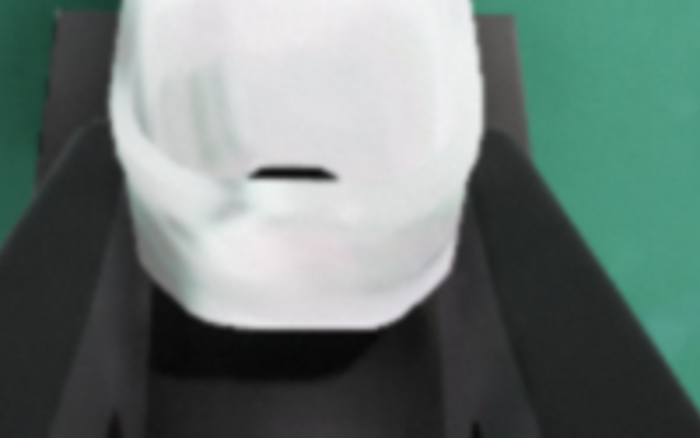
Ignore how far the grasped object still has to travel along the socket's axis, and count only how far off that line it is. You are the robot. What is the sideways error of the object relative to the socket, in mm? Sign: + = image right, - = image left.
+3 mm
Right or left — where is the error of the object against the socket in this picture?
Right
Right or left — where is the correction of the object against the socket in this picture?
Left
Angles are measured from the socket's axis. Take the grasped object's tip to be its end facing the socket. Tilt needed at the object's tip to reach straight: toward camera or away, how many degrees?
Away, 10°
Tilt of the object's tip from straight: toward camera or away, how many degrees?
Toward, 10°
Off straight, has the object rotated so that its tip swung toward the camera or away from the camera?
Toward the camera
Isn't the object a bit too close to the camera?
Yes
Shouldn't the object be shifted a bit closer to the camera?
No
